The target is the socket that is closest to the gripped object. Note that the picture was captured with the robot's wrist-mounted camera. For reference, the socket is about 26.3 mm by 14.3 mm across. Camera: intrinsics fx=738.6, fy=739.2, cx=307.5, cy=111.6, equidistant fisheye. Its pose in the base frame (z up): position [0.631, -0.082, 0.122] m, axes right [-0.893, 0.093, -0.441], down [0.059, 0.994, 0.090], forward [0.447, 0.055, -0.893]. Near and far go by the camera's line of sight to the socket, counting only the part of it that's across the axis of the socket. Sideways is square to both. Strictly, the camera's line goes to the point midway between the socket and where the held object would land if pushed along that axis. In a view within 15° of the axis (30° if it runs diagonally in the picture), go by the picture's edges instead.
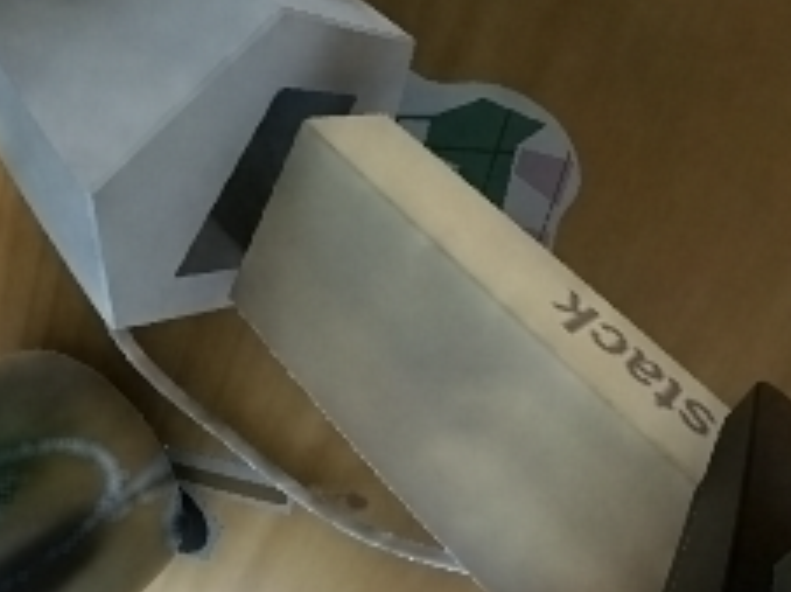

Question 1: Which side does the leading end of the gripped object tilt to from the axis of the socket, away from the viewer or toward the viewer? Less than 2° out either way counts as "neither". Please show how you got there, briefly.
If it were straight, the gripped object would be seen about 64° from end-on
It's seen about 59° from end-on
Its tail end leans 64 - 59 = 5° toward the viewer, so its leading end points away from the viewer
=> away
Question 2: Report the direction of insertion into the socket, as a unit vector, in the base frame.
[0.76, -0.60, -0.24]
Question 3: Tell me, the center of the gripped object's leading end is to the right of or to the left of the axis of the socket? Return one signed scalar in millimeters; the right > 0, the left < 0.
1.5
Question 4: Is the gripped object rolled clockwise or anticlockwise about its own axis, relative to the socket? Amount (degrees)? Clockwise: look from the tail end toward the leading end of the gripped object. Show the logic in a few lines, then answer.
Across its leading end, its midline runs from [266, 286] to [346, 113]
Matched to the socket, that would run from [255, 288] to [357, 113]
So it's rolled about 8° anticlockwise
=> anticlockwise, 8°
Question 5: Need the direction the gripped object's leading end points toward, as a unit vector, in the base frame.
[0.76, -0.56, -0.31]
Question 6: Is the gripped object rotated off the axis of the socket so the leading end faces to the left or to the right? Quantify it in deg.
0°
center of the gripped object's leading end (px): [303, 206]
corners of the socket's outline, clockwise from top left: [279, 86], [359, 95], [255, 264], [172, 278]
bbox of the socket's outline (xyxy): [172, 86, 359, 278]
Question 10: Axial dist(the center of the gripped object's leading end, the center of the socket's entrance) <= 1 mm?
no
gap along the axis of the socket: 4.9 mm
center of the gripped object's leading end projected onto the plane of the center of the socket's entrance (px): [276, 179]
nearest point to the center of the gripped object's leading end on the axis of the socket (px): [292, 215]
